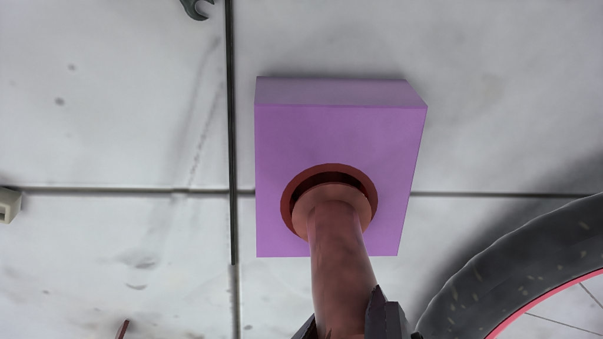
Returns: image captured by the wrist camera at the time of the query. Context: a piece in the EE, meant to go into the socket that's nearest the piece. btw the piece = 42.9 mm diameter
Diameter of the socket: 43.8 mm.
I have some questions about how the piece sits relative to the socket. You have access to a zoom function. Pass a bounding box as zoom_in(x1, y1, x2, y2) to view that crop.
zoom_in(210, 59, 490, 339)
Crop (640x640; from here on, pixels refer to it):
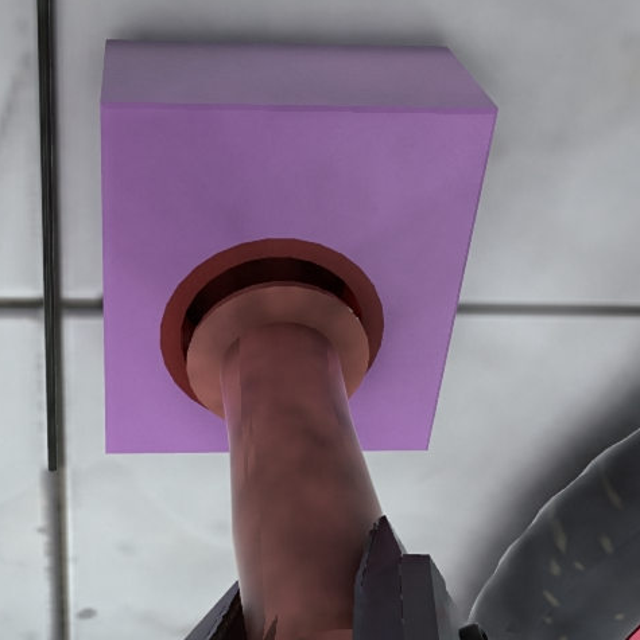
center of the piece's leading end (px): (276, 354)
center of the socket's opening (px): (272, 335)
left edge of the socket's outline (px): (182, 353)
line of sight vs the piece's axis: 39°
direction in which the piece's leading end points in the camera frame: [-0.05, -0.53, 0.85]
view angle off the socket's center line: 36°
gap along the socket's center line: 0.0032 m
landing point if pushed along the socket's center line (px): (275, 346)
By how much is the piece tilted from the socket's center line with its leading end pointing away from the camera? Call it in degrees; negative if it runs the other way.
-1
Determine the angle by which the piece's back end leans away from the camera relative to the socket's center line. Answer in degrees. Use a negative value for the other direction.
1
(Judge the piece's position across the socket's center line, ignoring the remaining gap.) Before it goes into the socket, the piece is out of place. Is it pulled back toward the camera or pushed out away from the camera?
Pushed out
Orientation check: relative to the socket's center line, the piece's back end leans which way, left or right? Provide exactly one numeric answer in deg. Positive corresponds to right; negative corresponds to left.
-1
